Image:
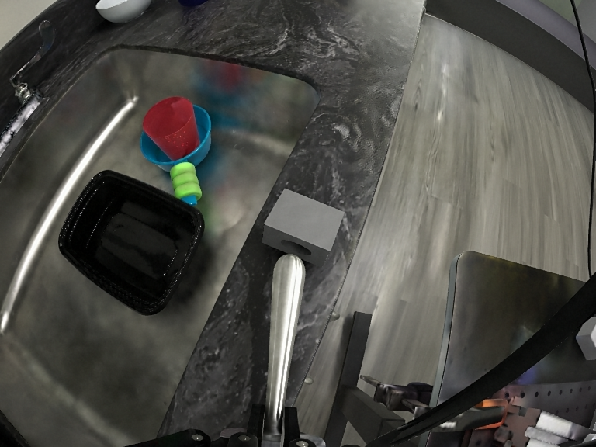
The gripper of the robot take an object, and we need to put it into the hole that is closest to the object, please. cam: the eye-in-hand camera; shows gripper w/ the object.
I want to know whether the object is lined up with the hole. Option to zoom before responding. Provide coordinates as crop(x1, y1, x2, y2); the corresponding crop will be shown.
crop(190, 200, 350, 360)
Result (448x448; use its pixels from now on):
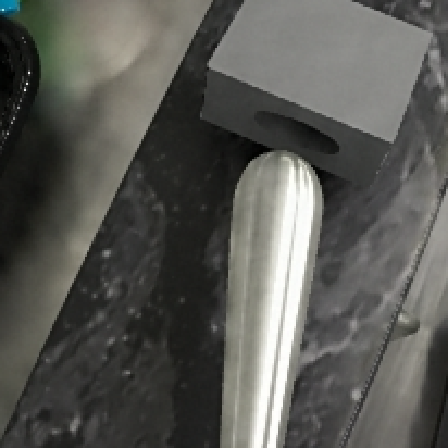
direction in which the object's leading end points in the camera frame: [0.09, -0.85, 0.52]
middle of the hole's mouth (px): (296, 132)
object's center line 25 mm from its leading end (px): (273, 252)
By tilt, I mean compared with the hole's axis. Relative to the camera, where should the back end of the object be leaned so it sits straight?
Toward the camera
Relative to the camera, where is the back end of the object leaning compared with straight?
Away from the camera
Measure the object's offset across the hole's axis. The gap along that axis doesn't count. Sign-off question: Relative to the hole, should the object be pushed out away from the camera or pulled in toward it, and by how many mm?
Out away from the camera, 2.1 mm
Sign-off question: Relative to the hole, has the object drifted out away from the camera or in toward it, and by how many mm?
In toward the camera, 2.1 mm
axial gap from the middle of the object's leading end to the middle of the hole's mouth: 7.5 mm
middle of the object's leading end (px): (284, 151)
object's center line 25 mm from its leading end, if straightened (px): (243, 239)
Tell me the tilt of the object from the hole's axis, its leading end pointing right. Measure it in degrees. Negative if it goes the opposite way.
-17
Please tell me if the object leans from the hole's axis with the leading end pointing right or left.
left
